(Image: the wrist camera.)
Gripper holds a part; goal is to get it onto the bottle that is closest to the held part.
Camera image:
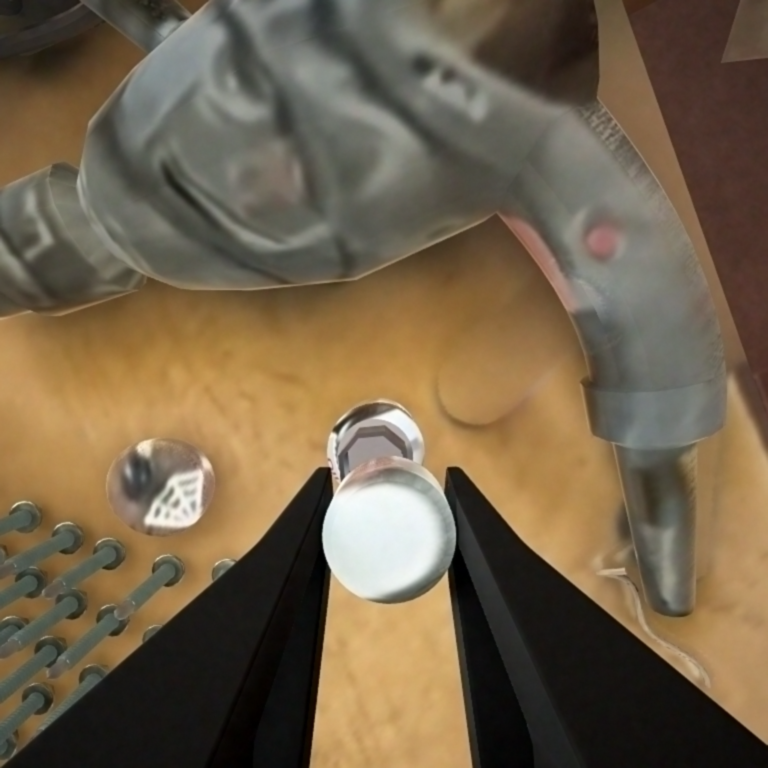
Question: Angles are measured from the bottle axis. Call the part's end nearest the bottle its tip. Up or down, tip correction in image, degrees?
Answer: Up 4°
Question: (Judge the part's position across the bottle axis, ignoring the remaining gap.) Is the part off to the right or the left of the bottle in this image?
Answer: The right
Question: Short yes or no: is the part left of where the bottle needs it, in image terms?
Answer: No
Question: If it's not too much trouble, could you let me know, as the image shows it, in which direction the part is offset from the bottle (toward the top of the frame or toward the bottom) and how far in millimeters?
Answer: Toward the bottom of the frame, 5.4 mm
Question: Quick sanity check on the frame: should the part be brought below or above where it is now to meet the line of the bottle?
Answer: Above
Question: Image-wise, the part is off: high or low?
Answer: Low
